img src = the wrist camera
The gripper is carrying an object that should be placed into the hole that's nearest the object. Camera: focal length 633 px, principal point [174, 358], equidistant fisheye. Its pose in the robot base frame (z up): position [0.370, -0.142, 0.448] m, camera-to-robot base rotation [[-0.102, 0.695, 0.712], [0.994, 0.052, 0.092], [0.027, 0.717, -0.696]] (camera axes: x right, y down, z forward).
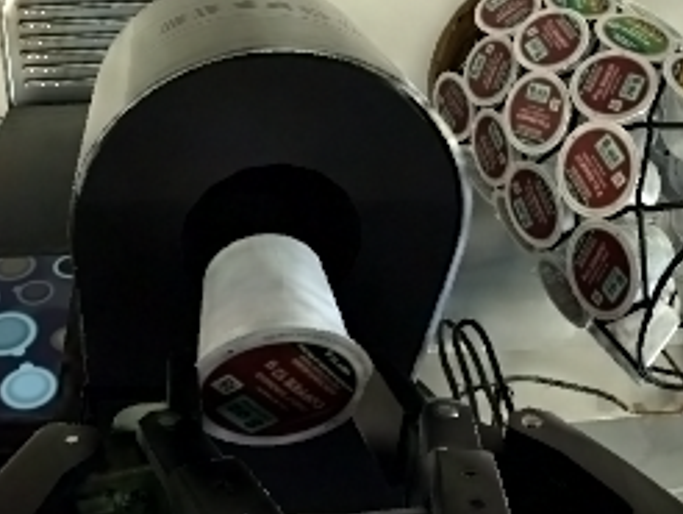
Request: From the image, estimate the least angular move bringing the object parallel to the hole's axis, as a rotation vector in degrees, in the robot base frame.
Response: [-1, -4, 0]
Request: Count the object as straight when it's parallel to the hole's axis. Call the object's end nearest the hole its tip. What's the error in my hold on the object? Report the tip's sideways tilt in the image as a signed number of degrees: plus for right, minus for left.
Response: 2°
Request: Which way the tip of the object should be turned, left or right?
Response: It should be turned to the left.
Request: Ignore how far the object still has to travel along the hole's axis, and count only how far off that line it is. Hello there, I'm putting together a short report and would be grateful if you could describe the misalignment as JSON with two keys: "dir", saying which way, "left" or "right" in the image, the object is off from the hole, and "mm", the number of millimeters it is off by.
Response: {"dir": "left", "mm": 4.9}
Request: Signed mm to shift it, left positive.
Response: -4.9 mm
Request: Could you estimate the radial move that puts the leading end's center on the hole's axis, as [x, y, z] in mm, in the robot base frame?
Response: [-10.1, 1.3, 0.0]
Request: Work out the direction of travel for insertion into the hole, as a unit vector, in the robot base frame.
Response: [0.00, 0.00, -1.00]
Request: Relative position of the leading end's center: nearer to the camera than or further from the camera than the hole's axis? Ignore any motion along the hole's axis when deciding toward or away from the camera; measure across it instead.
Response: further
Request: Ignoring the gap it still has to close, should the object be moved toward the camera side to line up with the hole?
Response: Yes
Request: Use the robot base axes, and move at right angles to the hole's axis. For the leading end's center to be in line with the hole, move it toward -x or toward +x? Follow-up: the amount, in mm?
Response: -x, 10.1 mm
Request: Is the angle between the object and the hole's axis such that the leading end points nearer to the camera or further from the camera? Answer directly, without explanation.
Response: nearer
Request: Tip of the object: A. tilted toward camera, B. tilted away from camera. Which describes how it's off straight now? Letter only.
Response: A
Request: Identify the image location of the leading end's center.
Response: [262, 276]
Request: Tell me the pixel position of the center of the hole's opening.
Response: [271, 244]
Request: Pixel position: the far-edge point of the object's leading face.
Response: [271, 314]
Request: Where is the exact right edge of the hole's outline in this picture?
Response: [362, 225]
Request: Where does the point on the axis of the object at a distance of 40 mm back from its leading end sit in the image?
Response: [276, 379]
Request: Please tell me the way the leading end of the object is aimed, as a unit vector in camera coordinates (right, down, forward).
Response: [0.00, -0.77, 0.64]
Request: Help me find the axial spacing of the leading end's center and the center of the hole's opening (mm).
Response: 2.7 mm
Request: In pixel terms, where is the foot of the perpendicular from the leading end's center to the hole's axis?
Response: [273, 249]
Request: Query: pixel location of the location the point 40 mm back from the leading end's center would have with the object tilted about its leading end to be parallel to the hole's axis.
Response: [281, 371]
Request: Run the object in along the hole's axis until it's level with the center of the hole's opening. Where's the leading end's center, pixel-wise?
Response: [261, 270]
